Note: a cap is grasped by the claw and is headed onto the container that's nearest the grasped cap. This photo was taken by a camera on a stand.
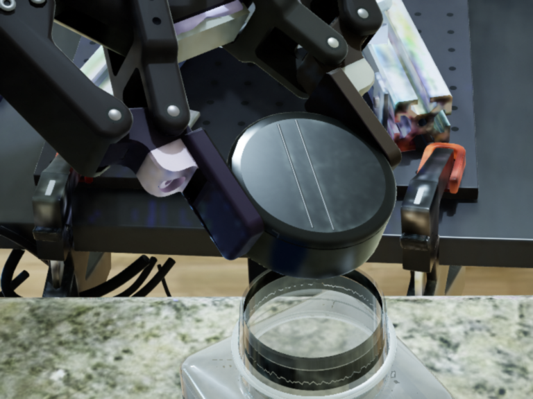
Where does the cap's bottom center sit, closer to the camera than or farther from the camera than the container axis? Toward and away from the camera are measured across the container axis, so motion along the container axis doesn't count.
Farther
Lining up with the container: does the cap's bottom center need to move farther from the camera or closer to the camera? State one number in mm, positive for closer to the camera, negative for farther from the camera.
15.5
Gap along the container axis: 28.0 mm
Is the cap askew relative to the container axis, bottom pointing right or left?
Left
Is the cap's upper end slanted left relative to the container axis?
No
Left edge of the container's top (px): (238, 309)
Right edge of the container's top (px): (387, 305)
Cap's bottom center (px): (300, 212)
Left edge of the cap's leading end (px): (216, 201)
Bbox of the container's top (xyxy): [238, 257, 387, 361]
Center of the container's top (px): (312, 307)
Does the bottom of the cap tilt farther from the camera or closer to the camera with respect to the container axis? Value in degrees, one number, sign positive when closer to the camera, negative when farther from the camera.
-11
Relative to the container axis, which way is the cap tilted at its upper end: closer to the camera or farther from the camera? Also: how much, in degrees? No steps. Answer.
11° closer
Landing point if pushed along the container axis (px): (302, 275)
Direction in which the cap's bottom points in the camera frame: [-0.20, 0.63, 0.75]
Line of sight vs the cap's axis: 41°
